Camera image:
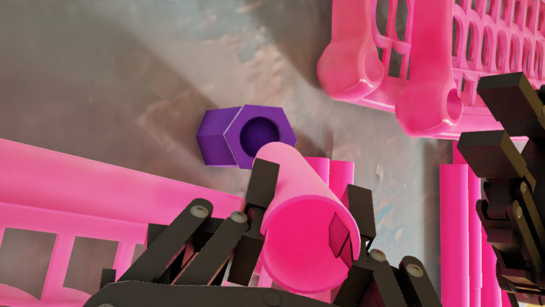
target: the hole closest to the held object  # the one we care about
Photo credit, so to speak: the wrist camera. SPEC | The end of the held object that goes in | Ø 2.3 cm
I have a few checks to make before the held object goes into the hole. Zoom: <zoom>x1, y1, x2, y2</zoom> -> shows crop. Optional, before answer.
<zoom>200, 100, 330, 230</zoom>
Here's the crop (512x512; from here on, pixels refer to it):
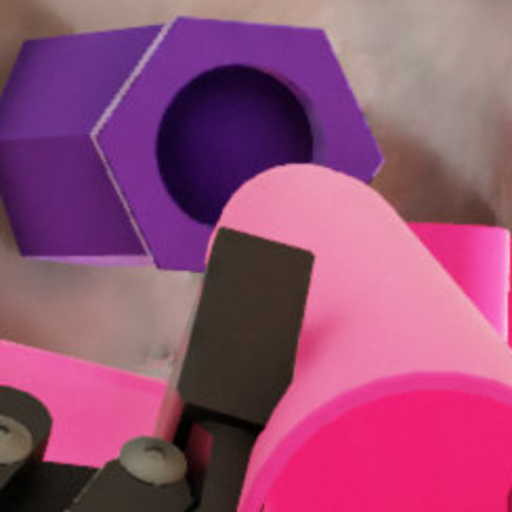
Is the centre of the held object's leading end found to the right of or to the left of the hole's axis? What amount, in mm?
right, 5.7 mm
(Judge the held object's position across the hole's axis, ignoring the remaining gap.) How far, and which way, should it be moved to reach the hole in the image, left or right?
5.7 mm left
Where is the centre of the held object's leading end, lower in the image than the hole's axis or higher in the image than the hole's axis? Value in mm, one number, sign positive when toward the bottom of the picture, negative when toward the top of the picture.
12.8
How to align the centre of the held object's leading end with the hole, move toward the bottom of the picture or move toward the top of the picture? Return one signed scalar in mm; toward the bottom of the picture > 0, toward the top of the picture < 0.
-12.8
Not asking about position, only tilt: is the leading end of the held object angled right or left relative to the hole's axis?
right
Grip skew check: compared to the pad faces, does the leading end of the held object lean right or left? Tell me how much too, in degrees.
0°
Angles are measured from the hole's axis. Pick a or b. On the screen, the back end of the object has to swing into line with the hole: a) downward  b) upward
b
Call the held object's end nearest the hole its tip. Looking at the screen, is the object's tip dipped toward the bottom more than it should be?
No
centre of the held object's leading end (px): (299, 248)
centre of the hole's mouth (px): (241, 149)
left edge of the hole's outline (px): (155, 149)
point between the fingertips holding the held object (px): (414, 400)
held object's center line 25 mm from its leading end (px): (309, 273)
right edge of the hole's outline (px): (326, 148)
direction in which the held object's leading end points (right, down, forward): [-0.04, -0.11, 0.99]
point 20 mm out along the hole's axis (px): (254, 151)
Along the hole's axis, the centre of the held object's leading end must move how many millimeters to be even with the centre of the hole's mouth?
Can't tell exactly when looking along the axis: probably 4 to 39 mm. A look from the side would help.
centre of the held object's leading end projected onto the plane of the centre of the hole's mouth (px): (280, 238)
